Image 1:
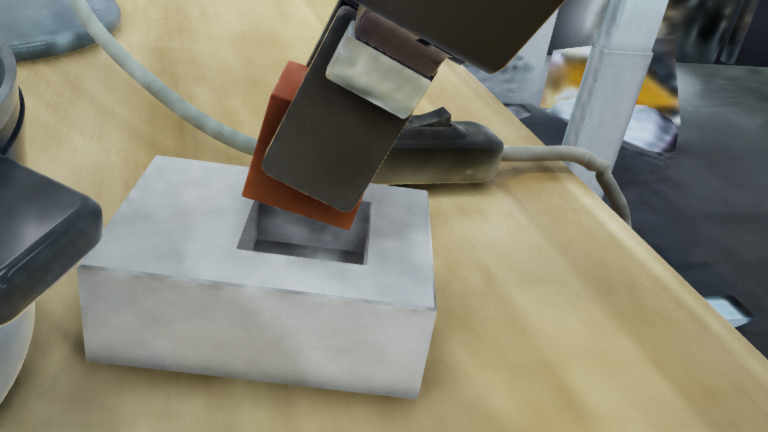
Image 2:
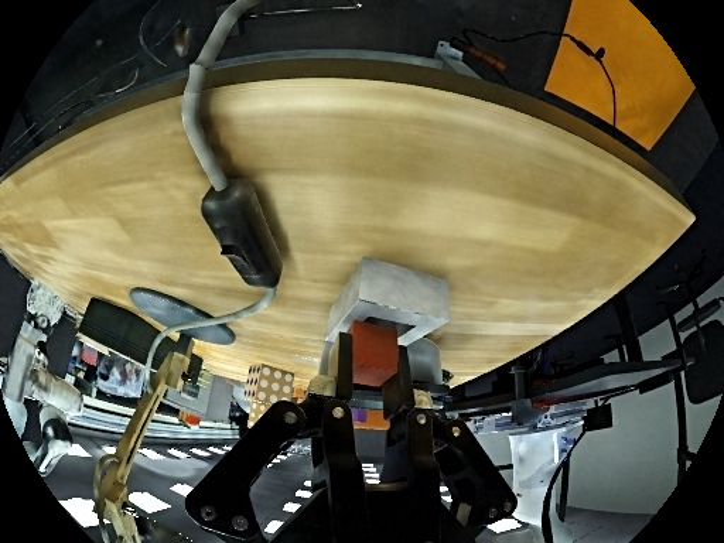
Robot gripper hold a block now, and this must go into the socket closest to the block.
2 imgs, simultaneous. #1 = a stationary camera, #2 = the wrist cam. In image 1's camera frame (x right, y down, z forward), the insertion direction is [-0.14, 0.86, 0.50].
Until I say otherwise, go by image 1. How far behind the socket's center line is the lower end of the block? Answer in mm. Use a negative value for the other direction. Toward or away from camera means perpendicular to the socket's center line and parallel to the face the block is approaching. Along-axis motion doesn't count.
8.1

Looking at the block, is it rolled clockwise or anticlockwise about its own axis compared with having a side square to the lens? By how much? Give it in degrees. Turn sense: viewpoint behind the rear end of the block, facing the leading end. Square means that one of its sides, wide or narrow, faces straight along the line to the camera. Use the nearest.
Anticlockwise, 1°

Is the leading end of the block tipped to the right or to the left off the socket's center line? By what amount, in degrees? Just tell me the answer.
Left, 12°
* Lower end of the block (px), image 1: (302, 189)
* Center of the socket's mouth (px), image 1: (309, 223)
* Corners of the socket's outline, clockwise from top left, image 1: (258, 187), (371, 202), (367, 265), (235, 249)
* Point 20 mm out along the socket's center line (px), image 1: (316, 146)
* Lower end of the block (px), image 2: (368, 335)
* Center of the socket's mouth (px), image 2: (383, 329)
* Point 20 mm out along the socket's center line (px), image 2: (381, 362)
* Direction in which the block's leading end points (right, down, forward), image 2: [0.05, -0.71, 0.70]
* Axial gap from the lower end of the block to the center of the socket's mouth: 4.4 mm
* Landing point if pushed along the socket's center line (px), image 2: (368, 328)
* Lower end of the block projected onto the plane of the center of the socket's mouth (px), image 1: (301, 205)
